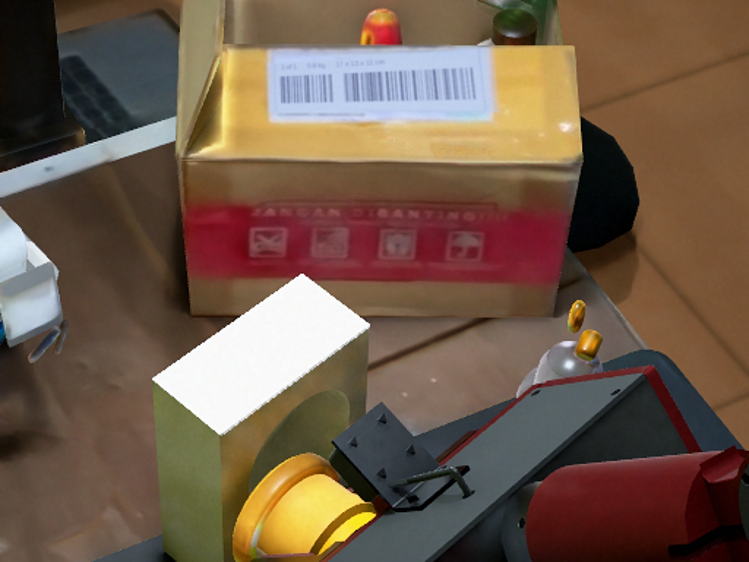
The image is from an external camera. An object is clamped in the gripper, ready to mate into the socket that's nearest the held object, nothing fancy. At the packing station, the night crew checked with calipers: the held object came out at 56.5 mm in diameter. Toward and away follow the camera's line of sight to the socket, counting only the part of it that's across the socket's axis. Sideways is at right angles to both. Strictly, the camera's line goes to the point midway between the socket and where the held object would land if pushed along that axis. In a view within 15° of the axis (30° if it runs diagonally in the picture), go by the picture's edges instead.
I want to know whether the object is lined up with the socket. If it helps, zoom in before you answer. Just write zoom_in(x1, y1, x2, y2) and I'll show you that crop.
zoom_in(120, 292, 390, 562)
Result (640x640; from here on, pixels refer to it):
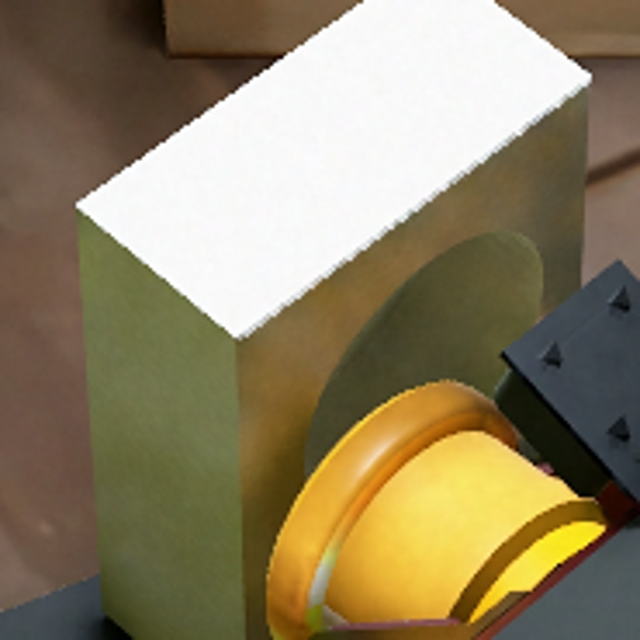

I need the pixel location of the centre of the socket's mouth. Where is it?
[425, 370]

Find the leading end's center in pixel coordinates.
[372, 514]

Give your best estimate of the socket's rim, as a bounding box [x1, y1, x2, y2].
[304, 231, 542, 507]

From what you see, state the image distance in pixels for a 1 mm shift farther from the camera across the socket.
2.5

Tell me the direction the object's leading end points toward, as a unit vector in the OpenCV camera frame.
[-0.73, -0.47, 0.49]

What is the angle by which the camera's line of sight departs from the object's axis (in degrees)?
61.6°

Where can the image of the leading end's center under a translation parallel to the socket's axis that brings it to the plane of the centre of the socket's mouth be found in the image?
[337, 485]

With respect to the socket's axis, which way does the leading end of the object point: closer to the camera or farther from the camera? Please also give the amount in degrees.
farther, 2.4°

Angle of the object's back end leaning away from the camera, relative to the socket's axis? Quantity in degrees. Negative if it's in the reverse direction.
-2.4

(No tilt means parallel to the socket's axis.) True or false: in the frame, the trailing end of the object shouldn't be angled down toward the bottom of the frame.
False

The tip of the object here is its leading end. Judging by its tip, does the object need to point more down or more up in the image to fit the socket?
up

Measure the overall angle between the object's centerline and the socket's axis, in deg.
4.0°
